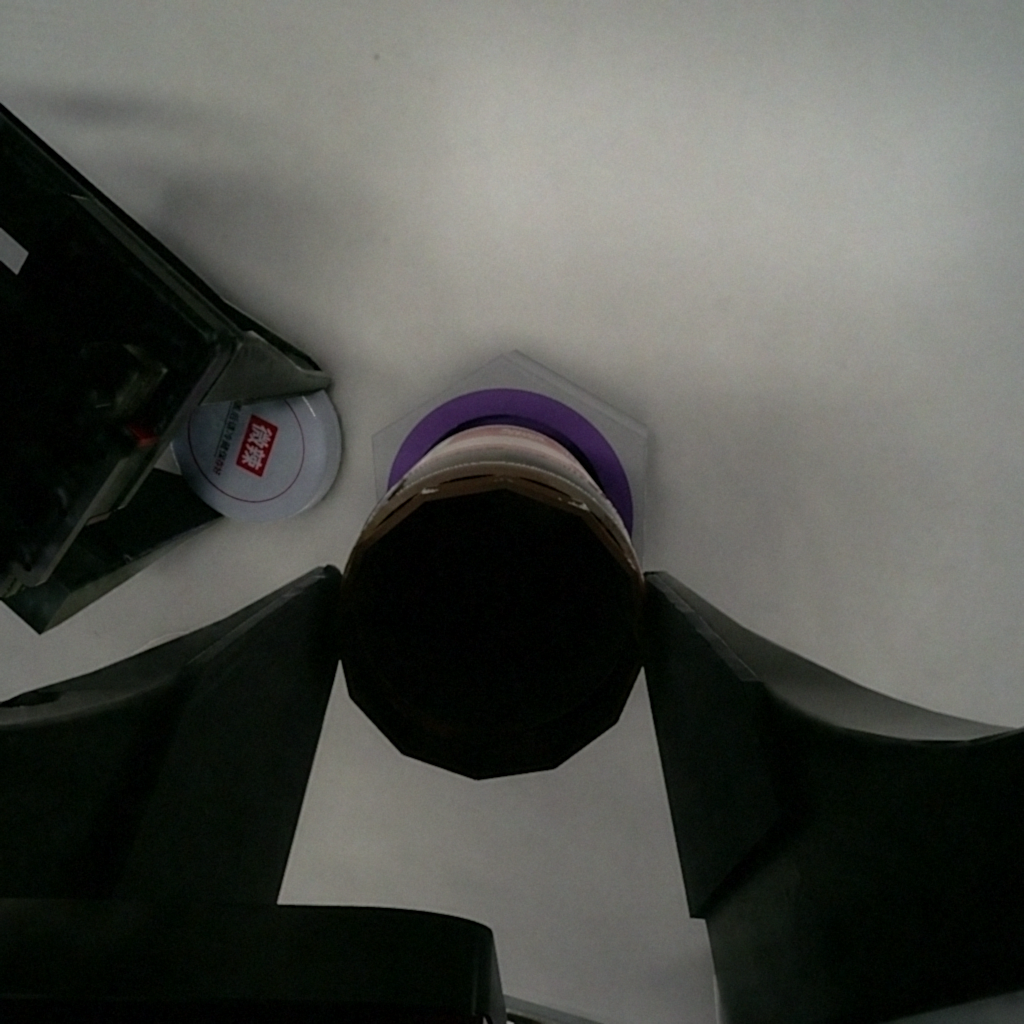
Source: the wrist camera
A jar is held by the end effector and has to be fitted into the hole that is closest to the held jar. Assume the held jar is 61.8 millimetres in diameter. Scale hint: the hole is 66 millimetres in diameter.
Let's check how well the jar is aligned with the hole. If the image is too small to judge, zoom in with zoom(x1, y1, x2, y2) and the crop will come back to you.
zoom(190, 340, 630, 780)
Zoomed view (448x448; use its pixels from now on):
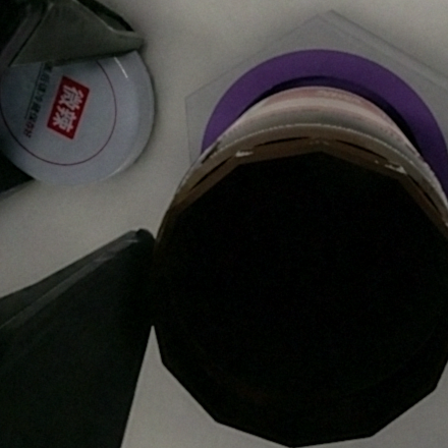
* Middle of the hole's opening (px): (321, 178)
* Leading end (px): (315, 188)
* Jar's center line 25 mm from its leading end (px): (313, 207)
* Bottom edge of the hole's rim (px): (321, 273)
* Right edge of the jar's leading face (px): (411, 189)
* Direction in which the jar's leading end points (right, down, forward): [0.00, -0.19, 0.98]
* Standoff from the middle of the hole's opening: 11.8 mm
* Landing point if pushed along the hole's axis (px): (323, 177)

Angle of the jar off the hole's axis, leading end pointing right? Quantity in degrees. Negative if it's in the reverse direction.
-11

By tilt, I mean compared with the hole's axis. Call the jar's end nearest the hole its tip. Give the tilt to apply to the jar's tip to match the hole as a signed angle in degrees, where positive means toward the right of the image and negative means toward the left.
+11°

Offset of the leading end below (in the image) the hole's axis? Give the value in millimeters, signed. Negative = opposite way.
-0.4

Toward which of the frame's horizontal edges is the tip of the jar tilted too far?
Toward the bottom edge

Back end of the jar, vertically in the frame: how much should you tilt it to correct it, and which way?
6°, down
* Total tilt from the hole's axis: 13°
